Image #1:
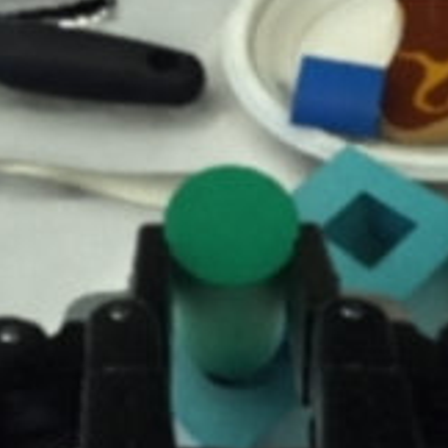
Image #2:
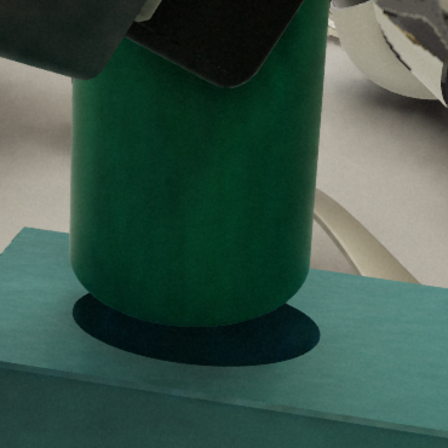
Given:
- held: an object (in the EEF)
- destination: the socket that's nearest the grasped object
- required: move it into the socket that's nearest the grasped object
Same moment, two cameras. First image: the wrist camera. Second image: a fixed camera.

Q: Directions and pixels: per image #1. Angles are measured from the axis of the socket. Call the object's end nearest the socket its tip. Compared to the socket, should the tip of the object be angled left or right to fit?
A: Right.
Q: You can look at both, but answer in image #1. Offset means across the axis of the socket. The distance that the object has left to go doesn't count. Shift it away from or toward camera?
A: Toward
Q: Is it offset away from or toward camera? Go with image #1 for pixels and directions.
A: Away
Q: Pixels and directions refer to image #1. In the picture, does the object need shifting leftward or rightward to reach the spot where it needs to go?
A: It needs shifting rightward.
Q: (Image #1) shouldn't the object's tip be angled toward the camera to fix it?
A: yes
